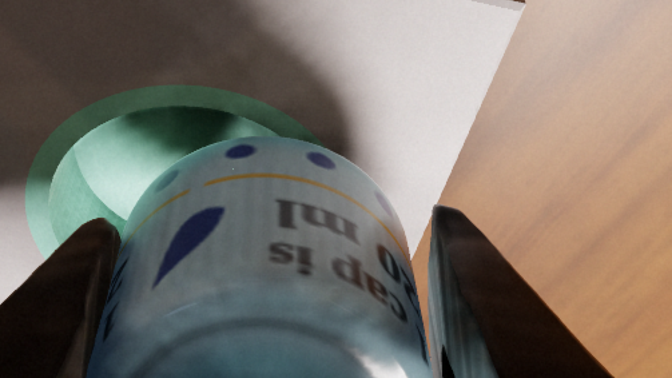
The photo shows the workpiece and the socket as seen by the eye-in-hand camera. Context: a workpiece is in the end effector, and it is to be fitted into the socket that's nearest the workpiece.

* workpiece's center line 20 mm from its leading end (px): (260, 369)
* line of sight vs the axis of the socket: 43 degrees
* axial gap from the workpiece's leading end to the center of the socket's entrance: 11.2 mm
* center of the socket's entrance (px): (189, 220)
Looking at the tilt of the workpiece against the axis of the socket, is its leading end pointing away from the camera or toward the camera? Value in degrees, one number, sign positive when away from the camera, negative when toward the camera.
+14
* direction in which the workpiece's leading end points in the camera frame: [0.00, -0.33, 0.94]
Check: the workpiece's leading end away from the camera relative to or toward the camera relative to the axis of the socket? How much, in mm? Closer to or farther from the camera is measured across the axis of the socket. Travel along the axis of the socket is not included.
toward, 4.6 mm
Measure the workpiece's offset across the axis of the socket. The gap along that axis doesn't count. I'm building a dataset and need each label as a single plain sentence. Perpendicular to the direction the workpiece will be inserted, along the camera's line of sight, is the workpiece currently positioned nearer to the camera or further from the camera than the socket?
It is positioned nearer to the camera.
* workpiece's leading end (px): (264, 263)
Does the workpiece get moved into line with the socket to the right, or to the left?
left
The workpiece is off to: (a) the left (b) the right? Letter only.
b
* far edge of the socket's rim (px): (183, 315)
